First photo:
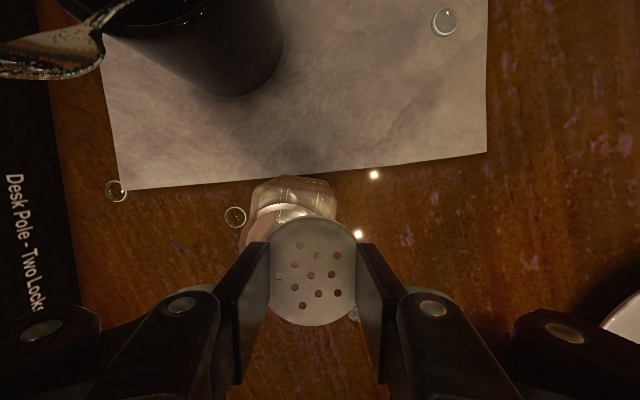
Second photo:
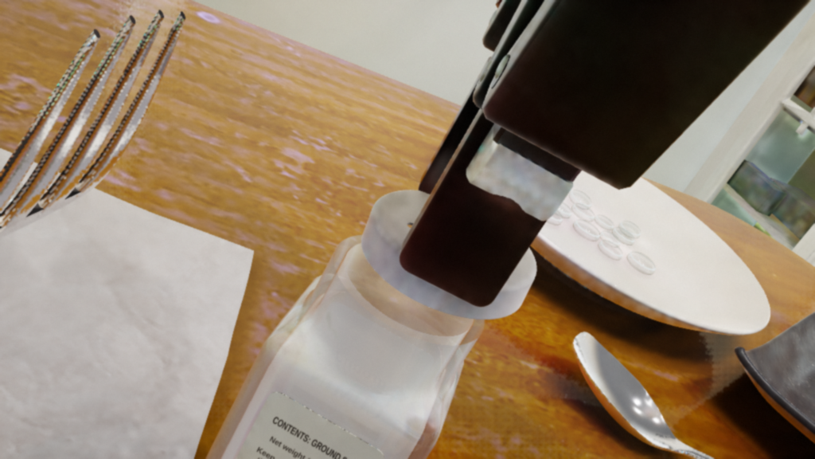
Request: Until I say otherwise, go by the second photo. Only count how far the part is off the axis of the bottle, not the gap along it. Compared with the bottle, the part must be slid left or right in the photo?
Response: Left
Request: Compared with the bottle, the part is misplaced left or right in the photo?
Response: Right
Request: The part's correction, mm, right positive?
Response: -4 mm
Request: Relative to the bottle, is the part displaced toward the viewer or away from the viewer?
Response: Away from the viewer
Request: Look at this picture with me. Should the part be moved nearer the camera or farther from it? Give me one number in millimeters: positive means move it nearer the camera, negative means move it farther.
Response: +12 mm
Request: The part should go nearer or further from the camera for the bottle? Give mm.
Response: Nearer, 12 mm.
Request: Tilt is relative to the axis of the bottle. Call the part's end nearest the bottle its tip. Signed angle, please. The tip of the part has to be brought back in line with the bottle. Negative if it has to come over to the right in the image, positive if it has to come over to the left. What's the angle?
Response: 7°
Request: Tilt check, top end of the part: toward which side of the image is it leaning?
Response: Left
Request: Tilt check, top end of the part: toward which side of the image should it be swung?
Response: Right
